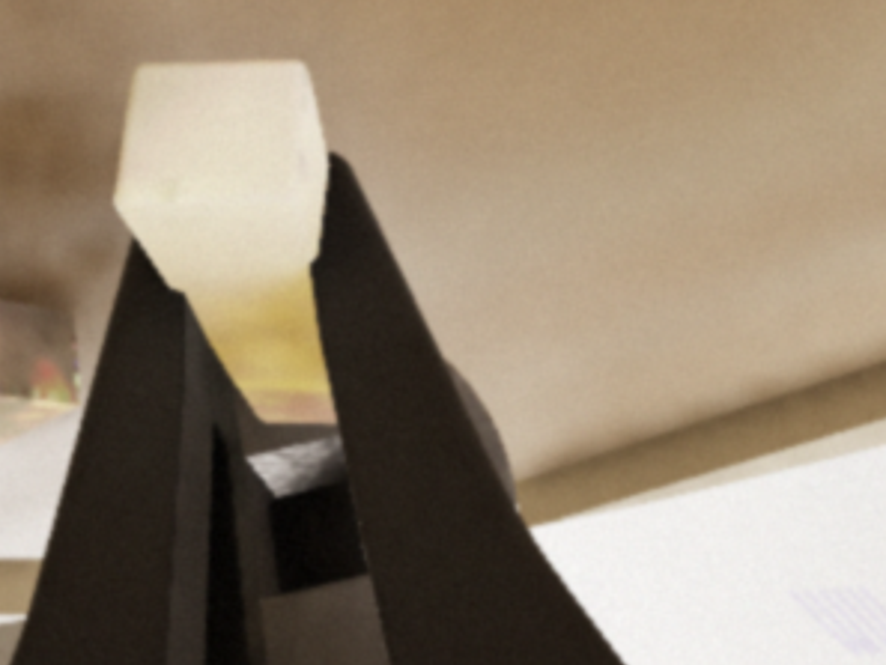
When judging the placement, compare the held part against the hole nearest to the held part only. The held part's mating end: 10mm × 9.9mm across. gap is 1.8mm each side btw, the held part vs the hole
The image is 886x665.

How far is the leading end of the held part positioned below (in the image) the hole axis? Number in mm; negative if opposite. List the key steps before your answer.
Leading end at (314, 371), hole at (309, 513)
Gap along the axis ≈ 21.1 mm
Pushed straight in, it lands at (336, 422)
Its miss has a component of 90.0 px toward the top of the picture
Scale that way ≈ 10.4 px/mm
Offset = 90.0 / 10.4 = 8.7 mm
Answer: -8.7
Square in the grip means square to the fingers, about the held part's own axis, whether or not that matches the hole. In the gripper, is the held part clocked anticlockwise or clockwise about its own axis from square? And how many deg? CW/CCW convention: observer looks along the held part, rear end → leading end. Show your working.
Across its leading end, its midline runs from (267, 370) to (363, 371)
Square in the fingers, that would run from (267, 380) to (362, 361)
So it's rolled about 12° clockwise
Answer: clockwise, 12°
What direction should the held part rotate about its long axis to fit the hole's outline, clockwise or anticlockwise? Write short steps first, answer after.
Across its leading end, its midline runs from (267, 370) to (363, 371)
Matched to the hole, that would run from (267, 380) to (362, 361)
So it's rolled about 12° clockwise
Answer: anticlockwise
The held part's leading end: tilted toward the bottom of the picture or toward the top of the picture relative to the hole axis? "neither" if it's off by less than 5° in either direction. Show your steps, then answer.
Leading end at (314, 371)
30 mm back along its center line: (261, 239)
If it were straight, that would be at (269, 261)
The difference has a component of 22.0 px toward the top of the picture
At about 13.92 px/mm, that's 22.0 / 13.92 = 1.6 mm
Its rear end leans asin(1.6 / 30) = 3° that way, so its leading end points toward the bottom of the picture
Answer: neither
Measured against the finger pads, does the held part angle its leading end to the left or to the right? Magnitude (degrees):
right, 1°
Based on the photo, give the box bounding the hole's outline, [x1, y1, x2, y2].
[234, 430, 388, 601]
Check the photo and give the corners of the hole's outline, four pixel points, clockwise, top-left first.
(234, 457), (363, 430), (388, 572), (252, 601)
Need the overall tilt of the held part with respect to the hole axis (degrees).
3°
